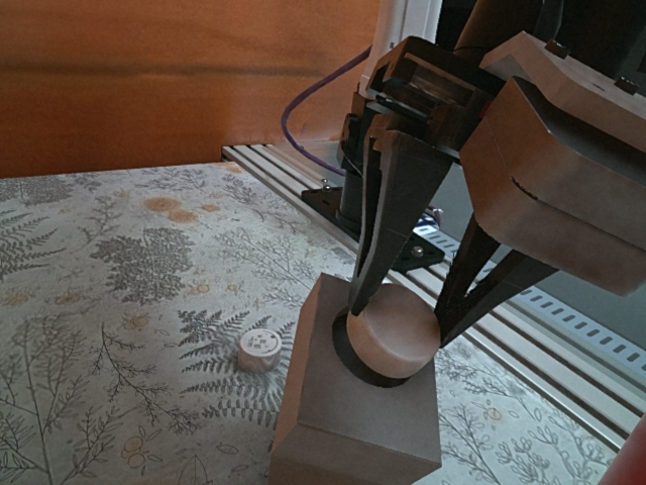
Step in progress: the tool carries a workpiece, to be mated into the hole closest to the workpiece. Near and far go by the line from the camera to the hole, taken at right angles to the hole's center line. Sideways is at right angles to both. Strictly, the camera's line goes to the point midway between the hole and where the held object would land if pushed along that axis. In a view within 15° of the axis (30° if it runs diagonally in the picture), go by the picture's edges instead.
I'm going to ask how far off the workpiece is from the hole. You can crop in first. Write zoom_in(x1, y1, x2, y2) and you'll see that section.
zoom_in(250, 260, 450, 460)
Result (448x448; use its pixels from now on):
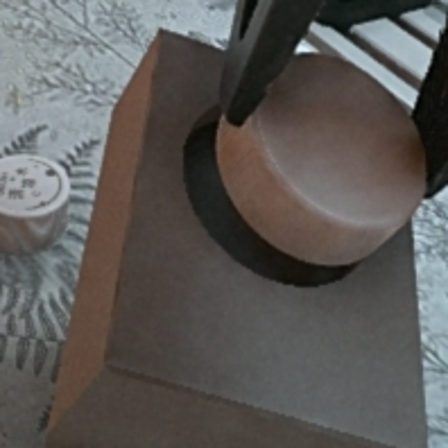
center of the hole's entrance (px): (280, 185)
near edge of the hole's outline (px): (223, 250)
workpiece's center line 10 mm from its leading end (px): (331, 145)
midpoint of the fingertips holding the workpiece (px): (320, 149)
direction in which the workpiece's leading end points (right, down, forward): [-0.37, 0.61, 0.70]
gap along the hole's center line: 4.4 mm
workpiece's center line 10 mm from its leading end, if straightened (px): (329, 143)
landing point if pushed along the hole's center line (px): (296, 180)

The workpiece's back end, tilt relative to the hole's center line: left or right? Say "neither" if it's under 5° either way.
neither

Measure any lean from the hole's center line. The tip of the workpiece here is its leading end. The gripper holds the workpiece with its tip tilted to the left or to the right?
The tip is tilted to the left.

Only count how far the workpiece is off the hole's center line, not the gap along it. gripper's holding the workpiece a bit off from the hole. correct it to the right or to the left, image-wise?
to the left

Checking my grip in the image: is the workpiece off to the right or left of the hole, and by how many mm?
Right, 1.7 mm

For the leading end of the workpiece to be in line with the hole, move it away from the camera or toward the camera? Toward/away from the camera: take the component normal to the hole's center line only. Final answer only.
toward

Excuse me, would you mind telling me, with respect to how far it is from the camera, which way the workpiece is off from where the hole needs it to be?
Too far from the camera
